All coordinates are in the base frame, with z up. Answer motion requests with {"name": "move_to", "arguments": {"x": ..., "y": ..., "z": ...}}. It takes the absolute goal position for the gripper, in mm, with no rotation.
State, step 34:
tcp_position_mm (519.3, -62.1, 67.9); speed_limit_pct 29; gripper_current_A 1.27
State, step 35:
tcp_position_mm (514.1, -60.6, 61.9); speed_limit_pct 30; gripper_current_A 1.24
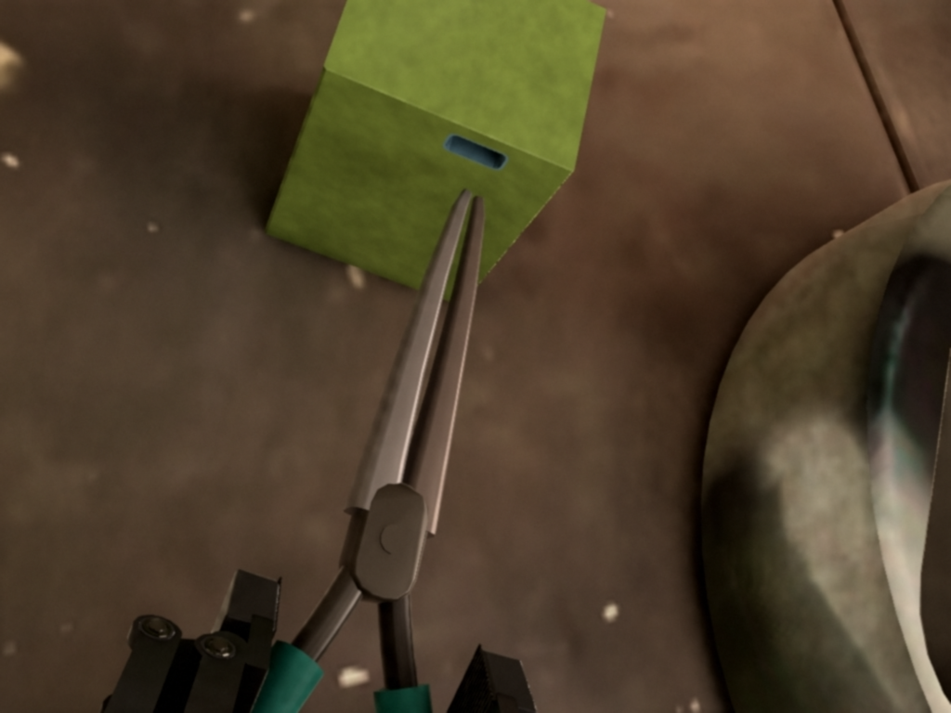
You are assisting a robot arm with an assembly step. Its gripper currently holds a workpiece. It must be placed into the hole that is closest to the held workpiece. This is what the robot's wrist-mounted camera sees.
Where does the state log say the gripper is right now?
(514.1, -60.6, 61.9)
